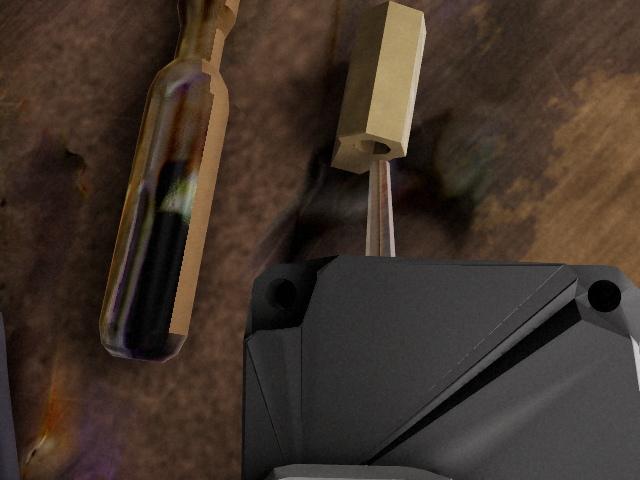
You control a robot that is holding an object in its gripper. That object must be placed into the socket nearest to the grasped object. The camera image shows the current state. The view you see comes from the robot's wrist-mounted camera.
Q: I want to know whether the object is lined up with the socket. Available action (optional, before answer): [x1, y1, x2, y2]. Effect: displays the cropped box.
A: [330, 120, 460, 250]
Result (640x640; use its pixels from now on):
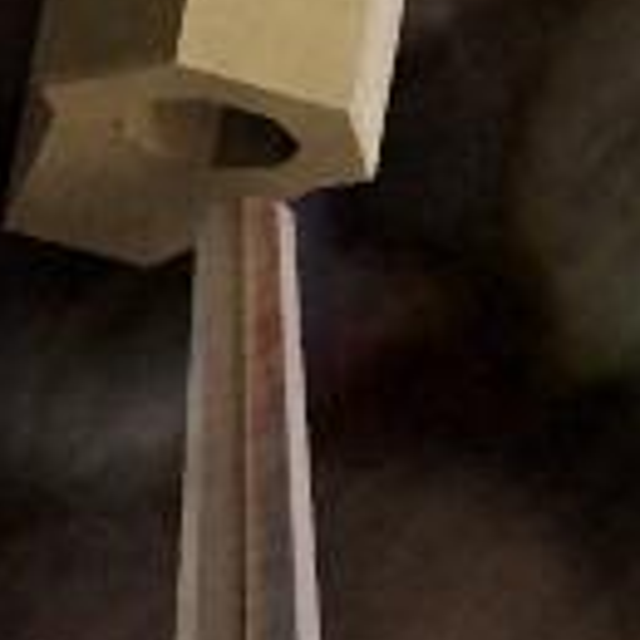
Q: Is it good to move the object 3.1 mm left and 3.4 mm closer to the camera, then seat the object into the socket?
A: No. Tilt the object's back end 10° left, pivoting on its leading end. Then make that move, and slide it straight in.
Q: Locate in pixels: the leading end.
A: (244, 212)
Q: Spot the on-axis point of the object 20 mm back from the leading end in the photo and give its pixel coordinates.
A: (246, 518)
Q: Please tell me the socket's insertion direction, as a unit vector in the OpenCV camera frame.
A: [0.18, -0.96, 0.20]
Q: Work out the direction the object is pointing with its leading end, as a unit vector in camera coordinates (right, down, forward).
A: [0.02, -0.98, 0.21]
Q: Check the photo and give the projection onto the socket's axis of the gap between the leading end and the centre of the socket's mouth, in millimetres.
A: 3.4 mm
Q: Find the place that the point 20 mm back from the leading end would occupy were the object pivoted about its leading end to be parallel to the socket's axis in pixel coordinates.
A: (192, 514)
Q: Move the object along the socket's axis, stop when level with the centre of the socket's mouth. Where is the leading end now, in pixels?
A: (253, 161)
